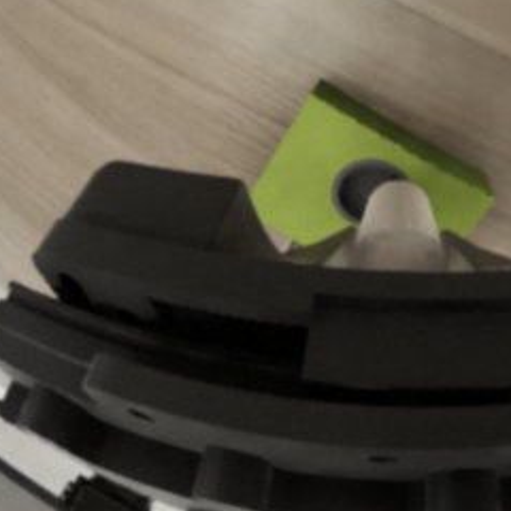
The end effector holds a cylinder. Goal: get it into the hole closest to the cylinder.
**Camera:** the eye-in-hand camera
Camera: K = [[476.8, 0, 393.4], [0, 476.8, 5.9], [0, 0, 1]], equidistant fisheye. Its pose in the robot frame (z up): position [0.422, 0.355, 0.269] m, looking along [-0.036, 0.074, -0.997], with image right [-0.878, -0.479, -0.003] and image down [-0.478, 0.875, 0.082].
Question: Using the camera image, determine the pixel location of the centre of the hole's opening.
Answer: (372, 195)
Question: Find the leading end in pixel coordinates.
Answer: (398, 210)
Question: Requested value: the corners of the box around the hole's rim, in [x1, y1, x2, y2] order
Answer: [338, 165, 405, 223]
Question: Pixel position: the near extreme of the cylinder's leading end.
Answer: (400, 180)
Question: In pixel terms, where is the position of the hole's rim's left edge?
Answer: (338, 193)
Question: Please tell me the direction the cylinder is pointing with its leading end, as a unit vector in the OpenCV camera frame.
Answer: [0.01, 0.21, 0.98]
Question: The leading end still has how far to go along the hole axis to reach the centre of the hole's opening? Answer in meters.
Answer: 0.0158 m
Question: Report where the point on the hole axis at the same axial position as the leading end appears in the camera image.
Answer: (370, 210)
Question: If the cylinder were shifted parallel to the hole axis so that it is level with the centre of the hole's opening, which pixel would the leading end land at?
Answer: (398, 195)
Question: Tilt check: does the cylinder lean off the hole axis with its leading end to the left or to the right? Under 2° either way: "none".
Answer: none
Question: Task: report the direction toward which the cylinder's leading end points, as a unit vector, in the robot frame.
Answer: [-0.15, 0.25, -0.96]
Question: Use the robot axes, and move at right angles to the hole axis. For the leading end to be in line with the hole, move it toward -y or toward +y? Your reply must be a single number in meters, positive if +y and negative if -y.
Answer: 0.0065
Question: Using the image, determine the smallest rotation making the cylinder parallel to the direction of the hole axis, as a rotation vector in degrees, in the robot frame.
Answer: [-15, -9, 0]
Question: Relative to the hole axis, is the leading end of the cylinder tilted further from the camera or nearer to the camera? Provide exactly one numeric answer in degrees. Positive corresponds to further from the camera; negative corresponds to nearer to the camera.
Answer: 17.0
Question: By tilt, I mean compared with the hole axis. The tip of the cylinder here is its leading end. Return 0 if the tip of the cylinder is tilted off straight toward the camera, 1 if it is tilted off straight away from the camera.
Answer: 1
